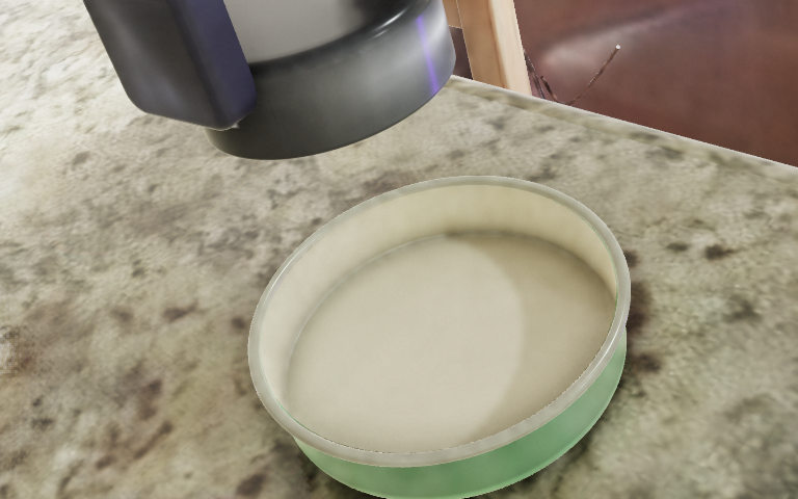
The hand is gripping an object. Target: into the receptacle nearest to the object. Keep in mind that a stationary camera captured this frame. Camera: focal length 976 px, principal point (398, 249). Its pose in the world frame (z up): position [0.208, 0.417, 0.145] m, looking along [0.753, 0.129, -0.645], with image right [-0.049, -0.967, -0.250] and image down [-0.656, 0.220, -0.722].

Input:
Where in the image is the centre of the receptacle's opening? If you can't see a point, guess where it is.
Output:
(431, 298)
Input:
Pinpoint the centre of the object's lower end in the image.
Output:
(329, 89)
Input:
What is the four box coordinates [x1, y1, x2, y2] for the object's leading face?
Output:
[205, 28, 456, 162]
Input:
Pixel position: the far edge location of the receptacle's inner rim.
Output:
(393, 193)
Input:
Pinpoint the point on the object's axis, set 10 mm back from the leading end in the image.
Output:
(309, 30)
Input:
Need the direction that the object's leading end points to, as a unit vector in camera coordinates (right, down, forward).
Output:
[0.26, 0.78, 0.56]
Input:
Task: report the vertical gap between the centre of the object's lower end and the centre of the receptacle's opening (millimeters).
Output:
52.1
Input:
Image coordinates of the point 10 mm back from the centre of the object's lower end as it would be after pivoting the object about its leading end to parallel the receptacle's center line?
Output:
(309, 33)
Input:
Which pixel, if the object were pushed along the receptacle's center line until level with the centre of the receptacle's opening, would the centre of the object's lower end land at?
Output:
(411, 318)
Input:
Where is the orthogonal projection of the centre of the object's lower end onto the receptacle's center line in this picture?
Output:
(354, 68)
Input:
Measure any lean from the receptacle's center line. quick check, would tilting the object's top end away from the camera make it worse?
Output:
yes
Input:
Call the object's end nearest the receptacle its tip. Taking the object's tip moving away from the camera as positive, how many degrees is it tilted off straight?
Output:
-6.0°
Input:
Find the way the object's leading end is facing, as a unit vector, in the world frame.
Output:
[-0.10, -0.01, -0.99]
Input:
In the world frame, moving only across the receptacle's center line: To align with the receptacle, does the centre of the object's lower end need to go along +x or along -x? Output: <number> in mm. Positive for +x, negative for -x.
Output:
4.3
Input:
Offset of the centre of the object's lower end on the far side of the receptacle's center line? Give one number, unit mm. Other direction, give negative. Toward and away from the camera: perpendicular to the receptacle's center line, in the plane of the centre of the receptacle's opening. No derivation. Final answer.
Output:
-3.5
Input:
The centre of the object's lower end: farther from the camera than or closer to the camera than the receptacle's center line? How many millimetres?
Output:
3.5 mm closer
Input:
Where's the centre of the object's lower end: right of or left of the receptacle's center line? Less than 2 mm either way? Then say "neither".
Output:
Left
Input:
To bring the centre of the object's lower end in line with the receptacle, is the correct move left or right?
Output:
Right
